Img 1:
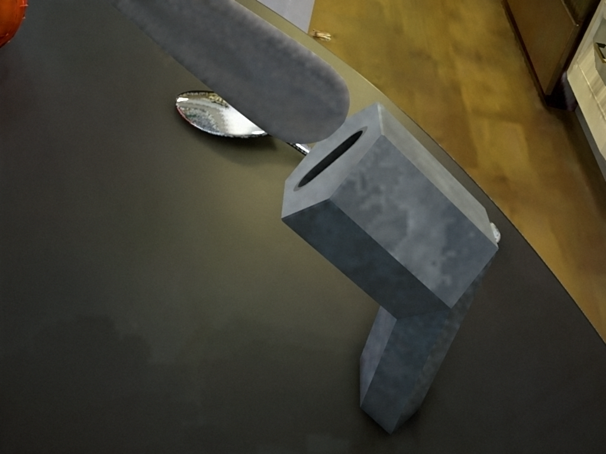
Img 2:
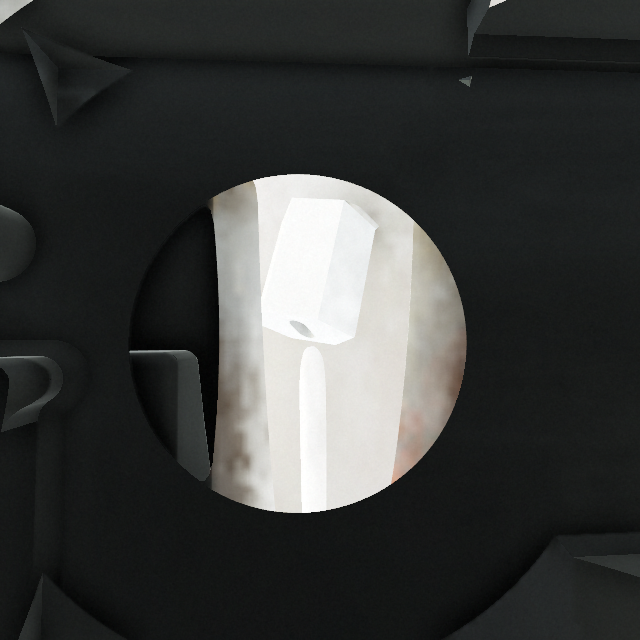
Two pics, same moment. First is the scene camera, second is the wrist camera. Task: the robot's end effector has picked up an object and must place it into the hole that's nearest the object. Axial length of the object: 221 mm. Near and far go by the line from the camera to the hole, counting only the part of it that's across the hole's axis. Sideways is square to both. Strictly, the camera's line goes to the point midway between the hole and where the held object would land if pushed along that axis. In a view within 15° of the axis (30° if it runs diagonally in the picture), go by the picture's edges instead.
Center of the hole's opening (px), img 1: (329, 159)
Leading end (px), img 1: (336, 128)
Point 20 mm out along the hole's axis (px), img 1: (270, 104)
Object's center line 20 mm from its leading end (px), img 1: (270, 80)
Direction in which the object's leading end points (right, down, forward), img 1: [0.73, 0.45, 0.52]
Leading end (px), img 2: (313, 347)
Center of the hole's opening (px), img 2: (302, 329)
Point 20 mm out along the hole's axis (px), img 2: (289, 385)
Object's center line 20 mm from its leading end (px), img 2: (313, 411)
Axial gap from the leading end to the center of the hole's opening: 7.5 mm
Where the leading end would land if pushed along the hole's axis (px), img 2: (318, 325)
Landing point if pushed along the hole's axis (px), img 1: (359, 150)

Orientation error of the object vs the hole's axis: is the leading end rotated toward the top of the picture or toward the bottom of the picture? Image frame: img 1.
Up

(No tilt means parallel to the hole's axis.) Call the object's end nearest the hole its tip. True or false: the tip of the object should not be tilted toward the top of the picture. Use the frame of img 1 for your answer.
True

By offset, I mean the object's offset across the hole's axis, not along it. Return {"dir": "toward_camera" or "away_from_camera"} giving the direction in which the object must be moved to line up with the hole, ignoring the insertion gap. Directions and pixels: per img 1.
{"dir": "away_from_camera"}

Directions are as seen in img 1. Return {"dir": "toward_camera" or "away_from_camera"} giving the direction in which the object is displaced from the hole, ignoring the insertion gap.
{"dir": "toward_camera"}

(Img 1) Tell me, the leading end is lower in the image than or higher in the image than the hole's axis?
Higher

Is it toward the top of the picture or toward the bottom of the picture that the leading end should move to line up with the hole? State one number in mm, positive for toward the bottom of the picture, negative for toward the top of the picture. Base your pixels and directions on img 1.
6.4

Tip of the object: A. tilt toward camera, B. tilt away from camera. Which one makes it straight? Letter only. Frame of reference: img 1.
A
